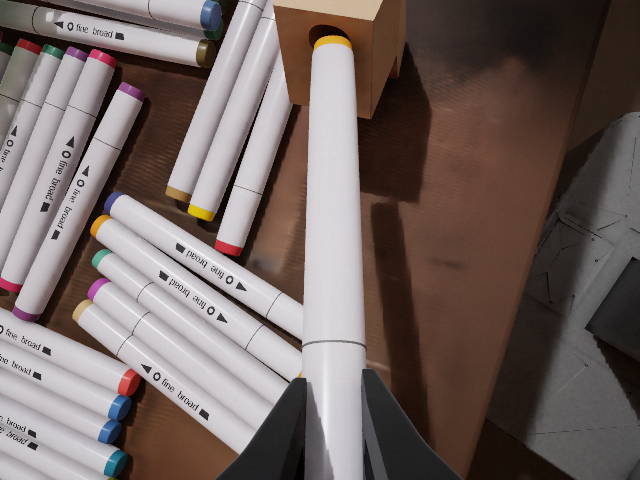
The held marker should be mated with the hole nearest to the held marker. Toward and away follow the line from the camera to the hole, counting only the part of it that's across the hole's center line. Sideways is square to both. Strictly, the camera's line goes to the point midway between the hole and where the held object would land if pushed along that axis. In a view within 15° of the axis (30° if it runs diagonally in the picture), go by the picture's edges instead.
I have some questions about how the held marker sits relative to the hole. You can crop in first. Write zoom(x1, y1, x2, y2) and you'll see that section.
zoom(200, 0, 410, 210)
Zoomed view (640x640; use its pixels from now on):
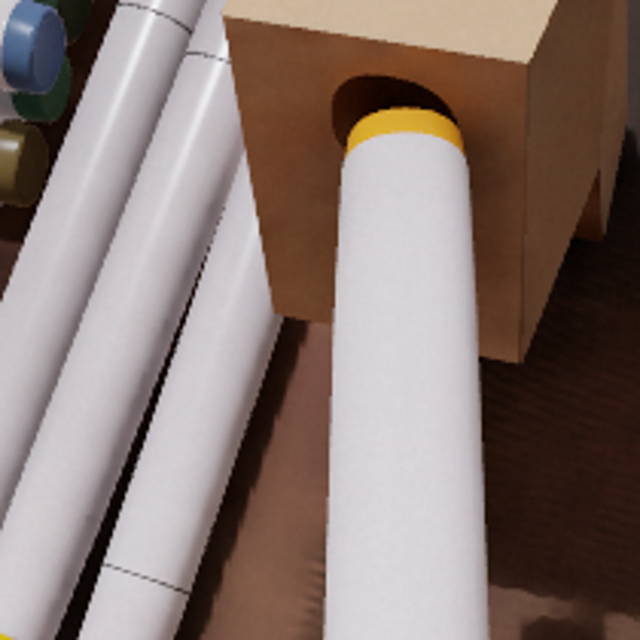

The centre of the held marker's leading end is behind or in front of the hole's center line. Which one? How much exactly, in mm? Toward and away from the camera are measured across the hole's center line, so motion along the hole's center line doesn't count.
0.8 mm in front

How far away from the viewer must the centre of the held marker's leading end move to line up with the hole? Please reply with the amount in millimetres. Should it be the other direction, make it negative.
0.8

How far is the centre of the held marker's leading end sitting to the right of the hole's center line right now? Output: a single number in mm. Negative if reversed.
2.1

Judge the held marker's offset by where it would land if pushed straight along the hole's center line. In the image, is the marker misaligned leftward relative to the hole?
No

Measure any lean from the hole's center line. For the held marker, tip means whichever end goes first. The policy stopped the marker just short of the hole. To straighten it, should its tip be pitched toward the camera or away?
Its tip should be pitched toward the camera.

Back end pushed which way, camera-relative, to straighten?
Away from the camera.

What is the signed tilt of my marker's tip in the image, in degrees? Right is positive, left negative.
-17°

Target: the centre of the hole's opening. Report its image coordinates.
[395, 129]

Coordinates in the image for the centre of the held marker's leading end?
[405, 148]

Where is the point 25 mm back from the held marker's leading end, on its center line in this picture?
[405, 295]

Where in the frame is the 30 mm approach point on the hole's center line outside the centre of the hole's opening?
[310, 298]

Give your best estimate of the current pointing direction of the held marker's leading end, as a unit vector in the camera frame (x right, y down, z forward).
[0.01, -0.87, 0.49]

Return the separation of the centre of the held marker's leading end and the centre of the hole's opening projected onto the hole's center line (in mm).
2.8

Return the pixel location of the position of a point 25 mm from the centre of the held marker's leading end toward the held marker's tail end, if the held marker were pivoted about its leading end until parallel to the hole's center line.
[335, 290]

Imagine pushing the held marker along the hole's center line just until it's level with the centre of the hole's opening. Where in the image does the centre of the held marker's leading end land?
[412, 133]
